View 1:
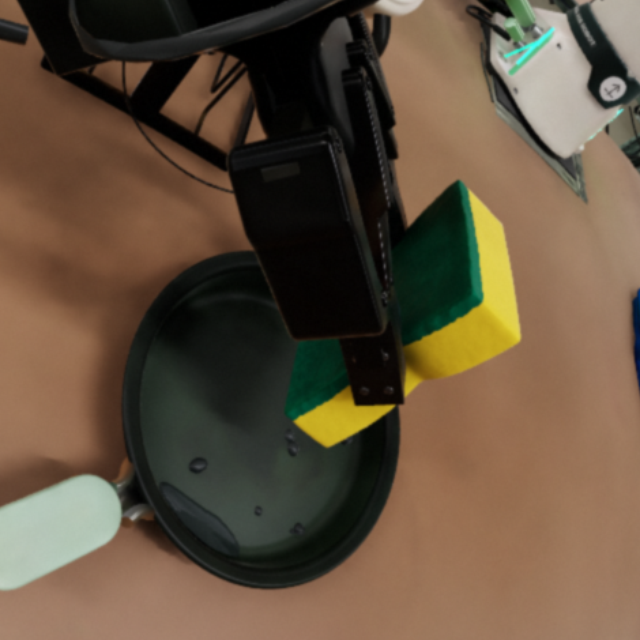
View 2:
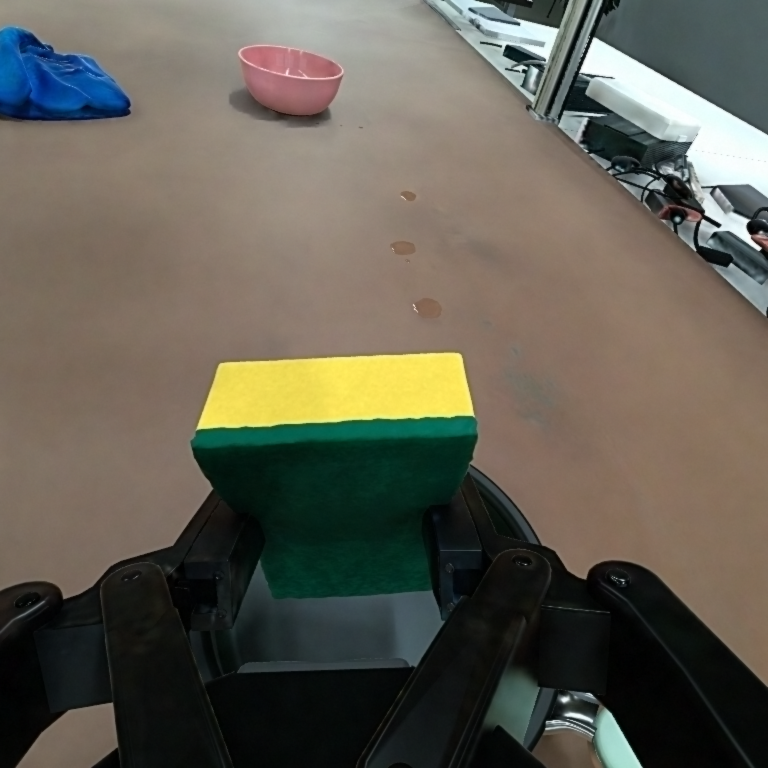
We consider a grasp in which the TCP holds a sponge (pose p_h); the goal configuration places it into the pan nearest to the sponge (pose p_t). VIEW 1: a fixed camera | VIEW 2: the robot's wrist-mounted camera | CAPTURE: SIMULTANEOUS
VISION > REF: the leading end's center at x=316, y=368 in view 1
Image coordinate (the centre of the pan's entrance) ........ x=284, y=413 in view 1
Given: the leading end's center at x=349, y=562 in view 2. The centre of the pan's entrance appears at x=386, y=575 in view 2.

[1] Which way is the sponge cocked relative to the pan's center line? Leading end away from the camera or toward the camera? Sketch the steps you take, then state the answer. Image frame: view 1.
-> Leading end at x=316, y=368
50 mm back along its center line: x=394, y=316
If it were straight, that would be at x=393, y=337
The difference has a component of 10.8 px away from the camera
At about 1.52 px/mm, that's 10.8 / 1.52 = 7.1 mm
Its back end leans asin(7.1 / 50) = 8° that way, so its leading end points toward the camera
Answer: toward
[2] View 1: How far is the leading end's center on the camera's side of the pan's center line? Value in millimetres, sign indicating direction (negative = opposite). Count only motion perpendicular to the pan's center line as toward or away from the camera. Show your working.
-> View 1: leading end at x=316, y=368, pan at x=284, y=413
View 2: leading end at x=349, y=562, pan at x=386, y=575
Let g be the gap along the axis, d the offset away from view 1's camera, and s the offset downward in view 1
s ≈ -15.2 mm
In view 1 it looks 20.3 mm out along the axis: 0.62 g + 0.78 d + 0.03 s = 20.3
In view 2 it looks -15.5 mm across the axis (right is positive): -0.96 d + 0.28 s = -15.5
Solving: g = 18.7 mm, d = 11.7 mm
Answer: -11.7
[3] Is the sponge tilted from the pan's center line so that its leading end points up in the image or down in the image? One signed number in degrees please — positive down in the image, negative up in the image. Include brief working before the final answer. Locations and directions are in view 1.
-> Leading end at x=316, y=368
50 mm back along its center line: x=394, y=316
If it were straight, that would be at x=393, y=337
The difference has a component of 19.6 px up in the image
At about 2.46 px/mm, that's 19.6 / 2.46 = 8.0 mm
Its back end leans asin(8.0 / 50) = 9° that way, so its leading end points down in the image
Answer: +9
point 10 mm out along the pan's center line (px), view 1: x=297, y=409
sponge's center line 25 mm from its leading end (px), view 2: x=345, y=533
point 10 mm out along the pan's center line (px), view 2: x=390, y=566
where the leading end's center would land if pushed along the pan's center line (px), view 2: x=343, y=581
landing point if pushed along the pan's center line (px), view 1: x=292, y=377
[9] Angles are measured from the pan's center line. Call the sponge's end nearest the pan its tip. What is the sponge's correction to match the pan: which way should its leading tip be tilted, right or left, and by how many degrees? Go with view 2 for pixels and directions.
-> Left, 11 degrees
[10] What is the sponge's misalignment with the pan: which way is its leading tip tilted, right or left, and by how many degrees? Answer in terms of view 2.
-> Right, 11 degrees
